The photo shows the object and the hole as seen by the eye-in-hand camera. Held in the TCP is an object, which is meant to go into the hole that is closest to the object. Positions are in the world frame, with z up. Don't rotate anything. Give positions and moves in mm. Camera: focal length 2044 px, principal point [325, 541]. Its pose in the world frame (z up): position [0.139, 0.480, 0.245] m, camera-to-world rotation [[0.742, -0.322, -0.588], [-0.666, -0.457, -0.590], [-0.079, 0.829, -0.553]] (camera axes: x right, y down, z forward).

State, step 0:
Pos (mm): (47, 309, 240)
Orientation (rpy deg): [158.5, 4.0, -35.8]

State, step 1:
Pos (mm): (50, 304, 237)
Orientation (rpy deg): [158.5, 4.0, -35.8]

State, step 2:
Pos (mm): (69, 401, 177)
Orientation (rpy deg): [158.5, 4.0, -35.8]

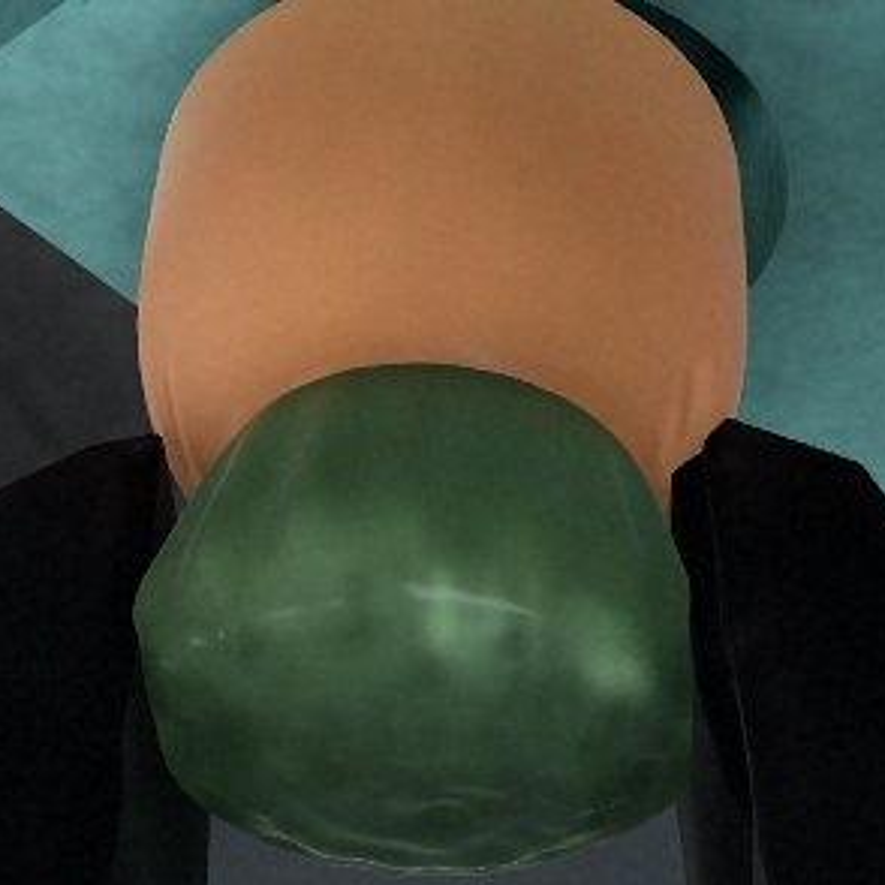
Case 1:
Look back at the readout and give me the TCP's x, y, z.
(69, 401, 177)
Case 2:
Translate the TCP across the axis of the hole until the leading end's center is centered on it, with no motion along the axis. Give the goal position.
(67, 395, 177)
